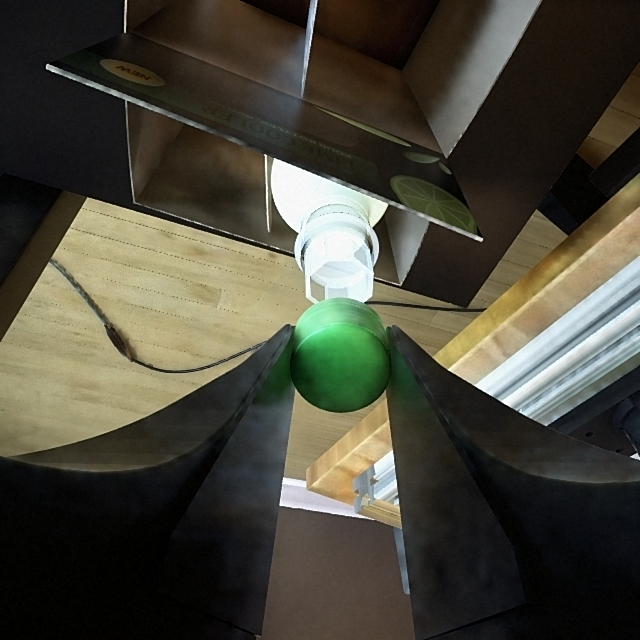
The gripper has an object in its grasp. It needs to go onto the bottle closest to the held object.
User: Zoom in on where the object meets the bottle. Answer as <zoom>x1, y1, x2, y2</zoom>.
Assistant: <zoom>240, 250, 450, 460</zoom>
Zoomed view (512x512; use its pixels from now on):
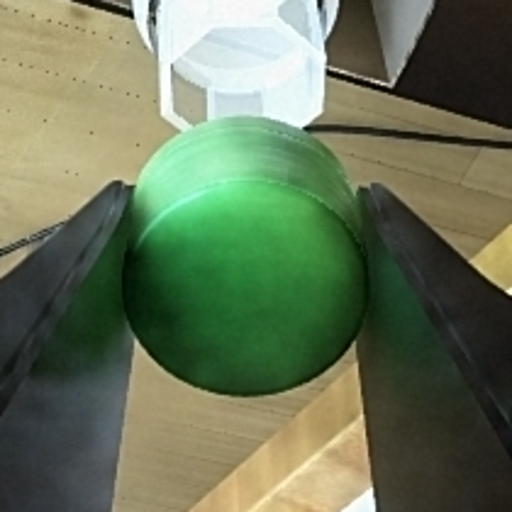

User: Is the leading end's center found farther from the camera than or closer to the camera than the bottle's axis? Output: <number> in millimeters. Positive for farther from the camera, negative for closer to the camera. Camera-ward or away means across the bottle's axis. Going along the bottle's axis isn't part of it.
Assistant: +8

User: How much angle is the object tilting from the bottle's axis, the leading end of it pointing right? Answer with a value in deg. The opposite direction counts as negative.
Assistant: +1

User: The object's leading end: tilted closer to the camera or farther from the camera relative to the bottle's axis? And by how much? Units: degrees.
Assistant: Farther, 17 degrees

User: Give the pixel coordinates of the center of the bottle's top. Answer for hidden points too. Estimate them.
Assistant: [241, 86]

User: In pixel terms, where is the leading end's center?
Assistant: [243, 222]

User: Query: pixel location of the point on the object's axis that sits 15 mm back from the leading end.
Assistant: [246, 287]

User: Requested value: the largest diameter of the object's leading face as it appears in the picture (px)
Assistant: 230 px

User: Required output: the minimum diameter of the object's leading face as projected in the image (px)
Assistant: 206 px

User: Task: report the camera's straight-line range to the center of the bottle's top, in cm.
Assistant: 13.8 cm

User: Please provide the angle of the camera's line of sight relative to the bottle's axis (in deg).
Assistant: 36 degrees

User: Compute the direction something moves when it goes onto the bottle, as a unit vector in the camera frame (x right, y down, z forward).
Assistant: [-0.01, -0.64, 0.77]

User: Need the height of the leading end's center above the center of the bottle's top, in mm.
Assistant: 15 mm

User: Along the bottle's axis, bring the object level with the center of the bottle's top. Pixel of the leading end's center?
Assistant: [238, 139]

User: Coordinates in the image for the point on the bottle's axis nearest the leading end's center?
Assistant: [247, 168]

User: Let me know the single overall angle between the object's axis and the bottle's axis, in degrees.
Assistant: 17 degrees
